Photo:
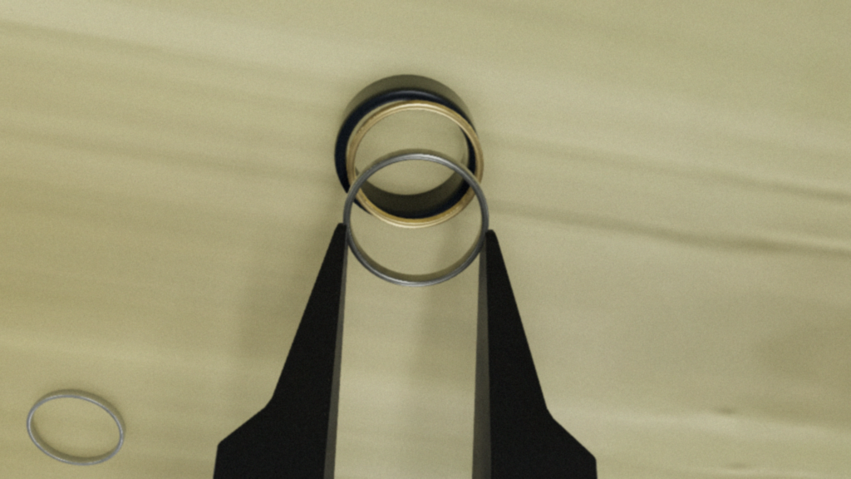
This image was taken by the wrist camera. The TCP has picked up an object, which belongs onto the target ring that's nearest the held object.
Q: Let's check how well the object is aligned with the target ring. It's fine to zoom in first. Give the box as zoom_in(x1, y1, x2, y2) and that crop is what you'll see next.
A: zoom_in(220, 40, 520, 340)
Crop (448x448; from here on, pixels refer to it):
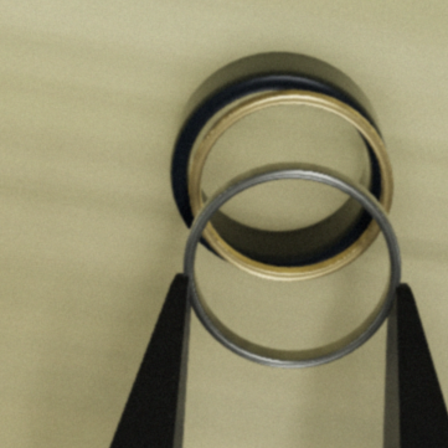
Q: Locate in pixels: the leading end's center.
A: (292, 263)
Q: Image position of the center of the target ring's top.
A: (291, 192)
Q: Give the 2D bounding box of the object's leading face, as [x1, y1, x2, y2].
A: [184, 160, 399, 358]
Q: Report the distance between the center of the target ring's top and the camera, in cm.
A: 12.5 cm
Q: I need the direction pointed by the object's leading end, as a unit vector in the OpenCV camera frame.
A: [-0.01, -0.42, 0.91]
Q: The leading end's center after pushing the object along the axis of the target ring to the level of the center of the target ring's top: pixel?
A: (290, 216)
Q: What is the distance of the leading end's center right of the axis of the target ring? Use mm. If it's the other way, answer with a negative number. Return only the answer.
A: -0.3
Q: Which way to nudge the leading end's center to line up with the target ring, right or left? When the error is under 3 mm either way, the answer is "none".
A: none
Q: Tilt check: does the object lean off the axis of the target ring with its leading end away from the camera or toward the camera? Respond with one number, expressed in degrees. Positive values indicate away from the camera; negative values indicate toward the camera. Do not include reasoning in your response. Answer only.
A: 5
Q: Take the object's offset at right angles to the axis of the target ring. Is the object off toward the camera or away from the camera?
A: away from the camera
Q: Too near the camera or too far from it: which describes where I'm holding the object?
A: Too far from it.
